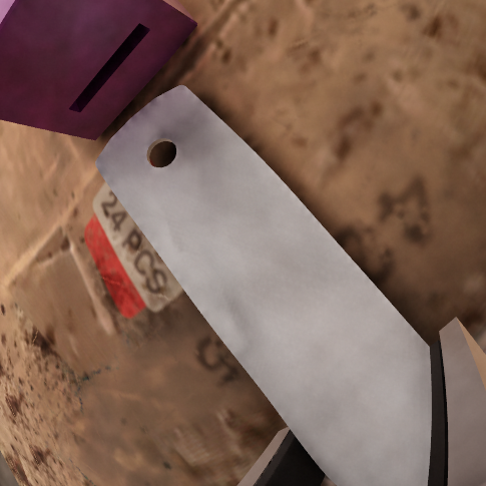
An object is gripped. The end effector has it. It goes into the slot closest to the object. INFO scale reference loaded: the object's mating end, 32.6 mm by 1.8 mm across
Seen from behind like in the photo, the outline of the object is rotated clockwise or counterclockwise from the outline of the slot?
clockwise
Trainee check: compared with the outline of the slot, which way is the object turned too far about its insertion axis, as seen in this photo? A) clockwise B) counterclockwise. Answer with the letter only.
A
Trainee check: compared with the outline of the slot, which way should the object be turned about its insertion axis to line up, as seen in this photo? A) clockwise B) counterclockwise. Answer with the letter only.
B
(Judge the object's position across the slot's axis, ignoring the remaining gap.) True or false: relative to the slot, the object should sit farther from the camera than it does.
False
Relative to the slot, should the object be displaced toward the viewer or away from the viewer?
Toward the viewer
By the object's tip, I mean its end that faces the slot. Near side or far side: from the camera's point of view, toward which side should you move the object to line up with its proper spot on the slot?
Near side
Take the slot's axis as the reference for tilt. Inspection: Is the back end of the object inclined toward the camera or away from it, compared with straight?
The back end is inclined 4° toward the camera.
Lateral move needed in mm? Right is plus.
-0.8 mm
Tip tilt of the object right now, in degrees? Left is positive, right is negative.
+9°
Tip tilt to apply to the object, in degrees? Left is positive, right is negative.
-9°
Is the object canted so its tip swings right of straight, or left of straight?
Left
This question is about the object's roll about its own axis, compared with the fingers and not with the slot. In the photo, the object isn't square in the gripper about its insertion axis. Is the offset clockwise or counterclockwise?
Clockwise
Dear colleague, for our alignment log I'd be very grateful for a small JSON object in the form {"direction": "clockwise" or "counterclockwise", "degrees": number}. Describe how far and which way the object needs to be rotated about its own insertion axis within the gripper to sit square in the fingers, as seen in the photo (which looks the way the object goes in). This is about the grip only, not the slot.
{"direction": "counterclockwise", "degrees": 22}
